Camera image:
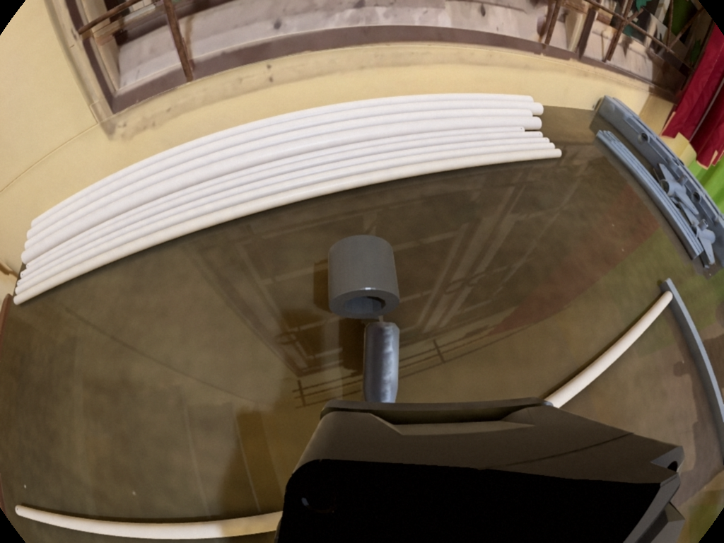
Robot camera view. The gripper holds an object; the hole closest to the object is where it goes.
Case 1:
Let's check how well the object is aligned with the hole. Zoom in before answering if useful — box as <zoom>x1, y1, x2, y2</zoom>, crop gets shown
<zoom>300, 270, 440, 410</zoom>
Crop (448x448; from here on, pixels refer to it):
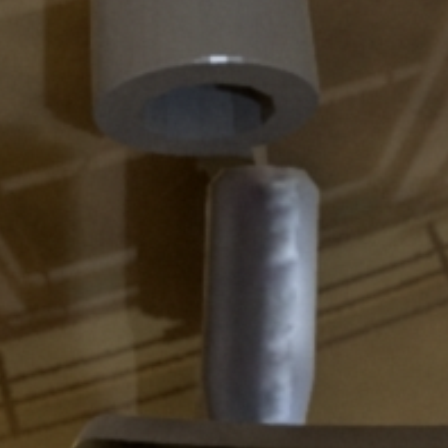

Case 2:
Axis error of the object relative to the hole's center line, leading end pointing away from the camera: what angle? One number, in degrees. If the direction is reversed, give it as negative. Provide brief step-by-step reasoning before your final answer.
If it were straight, the object would be seen about 70° from end-on
It's seen about 83° from end-on
Its tail end leans 83 - 70 = 13° further from the camera, so its leading end points nearer to the camera
Answer: -13

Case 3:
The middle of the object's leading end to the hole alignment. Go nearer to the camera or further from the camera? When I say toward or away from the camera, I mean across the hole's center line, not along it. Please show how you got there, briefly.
Leading end at [263, 171], hole at [207, 113]
Gap along the axis ≈ 8.7 mm
Pushed straight in, it lands at [258, 119]
Its miss has a component of 10.4 px further from the camera
Scale that way ≈ 2.6 px/mm
Offset = 10.4 / 2.6 = 4.0 mm
Answer: Nearer

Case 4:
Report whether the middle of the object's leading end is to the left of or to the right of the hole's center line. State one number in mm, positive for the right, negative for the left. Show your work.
Leading end at [263, 171], hole at [207, 113]
Gap along the axis ≈ 8.7 mm
Pushed straight in, it lands at [258, 119]
Its miss has a component of 50.4 px to the right
Scale that way ≈ 6.47 px/mm
Offset = 50.4 / 6.47 = 7.8 mm
Answer: 7.8
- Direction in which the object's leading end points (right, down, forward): [0.03, -0.95, 0.30]
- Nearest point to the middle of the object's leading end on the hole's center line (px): [211, 166]
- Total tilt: 14 degrees
